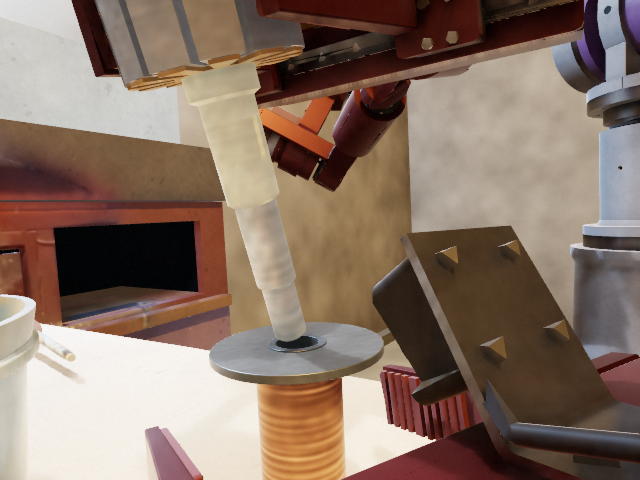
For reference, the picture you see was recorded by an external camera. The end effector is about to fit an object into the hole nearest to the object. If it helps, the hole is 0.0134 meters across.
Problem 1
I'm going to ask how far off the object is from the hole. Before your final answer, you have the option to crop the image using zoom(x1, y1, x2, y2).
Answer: zoom(220, 240, 360, 380)
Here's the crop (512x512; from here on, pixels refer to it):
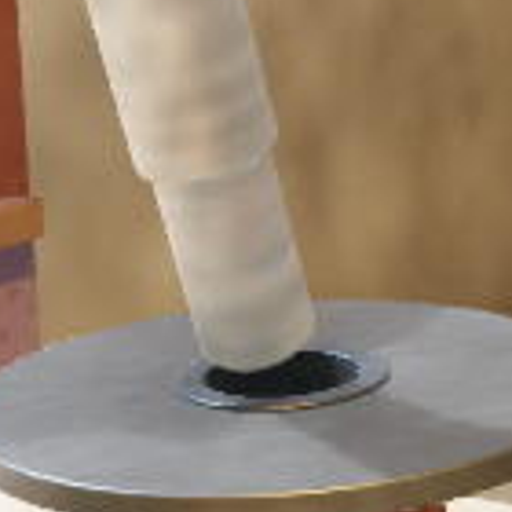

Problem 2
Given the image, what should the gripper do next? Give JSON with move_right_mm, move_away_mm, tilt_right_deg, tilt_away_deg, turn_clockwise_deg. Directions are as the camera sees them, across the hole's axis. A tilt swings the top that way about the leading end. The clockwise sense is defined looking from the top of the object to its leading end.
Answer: {"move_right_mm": 1.7, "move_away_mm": 2.6, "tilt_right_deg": 11, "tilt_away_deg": 15, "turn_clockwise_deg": 0}
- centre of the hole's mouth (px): [282, 372]
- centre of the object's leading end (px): [261, 344]
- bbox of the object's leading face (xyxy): [205, 312, 317, 378]
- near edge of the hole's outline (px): [284, 396]
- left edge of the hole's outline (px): [203, 378]
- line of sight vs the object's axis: 60 degrees
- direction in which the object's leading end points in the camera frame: [0.22, 0.92, 0.33]
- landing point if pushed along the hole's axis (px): [263, 382]
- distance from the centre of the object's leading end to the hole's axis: 3.1 mm
